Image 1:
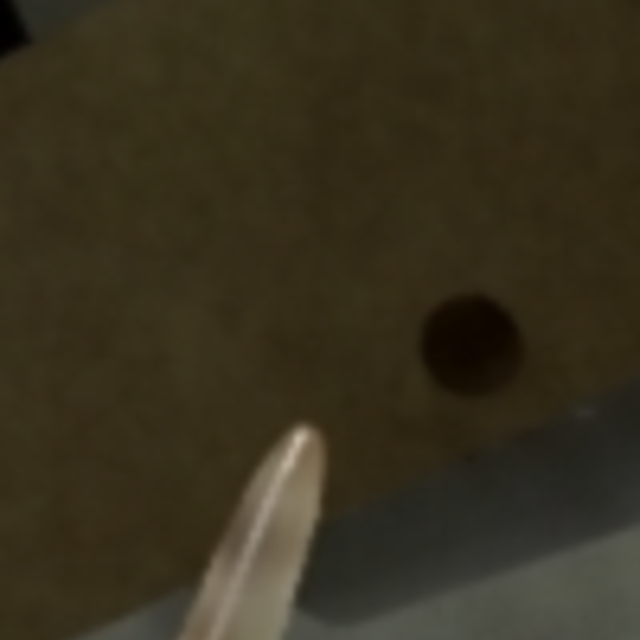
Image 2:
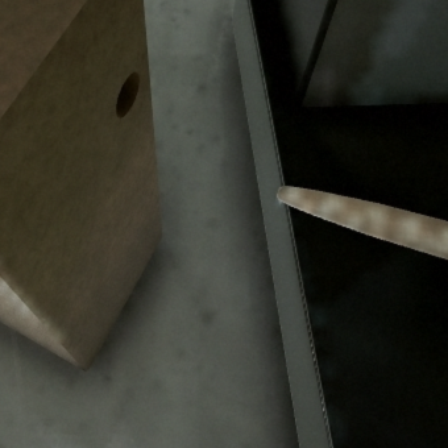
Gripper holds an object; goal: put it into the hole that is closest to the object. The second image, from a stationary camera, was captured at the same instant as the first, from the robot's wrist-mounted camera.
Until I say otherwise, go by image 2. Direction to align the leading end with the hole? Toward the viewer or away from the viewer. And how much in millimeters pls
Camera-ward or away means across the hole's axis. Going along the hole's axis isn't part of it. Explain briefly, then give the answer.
Image 2: leading end at (278, 192), hole at (128, 95)
Image 1: leading end at (305, 439), hole at (471, 346)
Let g be the gap along the axis, d the offset away from image 2's camera, and s the offset downward in image 2
s ≈ 6.0 mm
In image 2 it looks 29.1 mm out along the axis: 0.94 g + 0.35 d - 0.01 s = 29.1
In image 1 it looks 12.5 mm out along the axis: 0.32 g + 0.95 d + 0.05 s = 12.5
Solving: g = 30.0 mm, d = 2.7 mm
=> toward, 2.7 mm
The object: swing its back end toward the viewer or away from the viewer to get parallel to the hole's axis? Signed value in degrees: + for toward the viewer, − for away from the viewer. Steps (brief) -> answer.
If it were straight, the object would be seen about 87° from end-on
It's seen about 84° from end-on
Its back end leans 87 - 84 = 3° toward the viewer, so its leading end points away from the viewer
=> -3
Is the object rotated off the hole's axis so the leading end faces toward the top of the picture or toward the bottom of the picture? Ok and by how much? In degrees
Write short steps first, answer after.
Leading end at (278, 192)
10 mm back along its center line: (341, 210)
If it were straight, that would be at (338, 216)
The difference has a component of 7.2 px toward the top of the picture
At about 6.31 px/mm, that's 7.2 / 6.31 = 1.1 mm
Its back end leans asin(1.1 / 10) = 6° that way, so its leading end points toward the bottom of the picture
=> down, 6°
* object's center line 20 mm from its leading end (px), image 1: (269, 534)
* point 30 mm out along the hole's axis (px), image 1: (394, 453)
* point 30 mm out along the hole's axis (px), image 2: (292, 158)
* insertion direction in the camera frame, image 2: [-0.86, -0.39, 0.33]
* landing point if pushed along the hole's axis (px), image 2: (121, 128)
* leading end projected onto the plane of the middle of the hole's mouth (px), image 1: (392, 335)
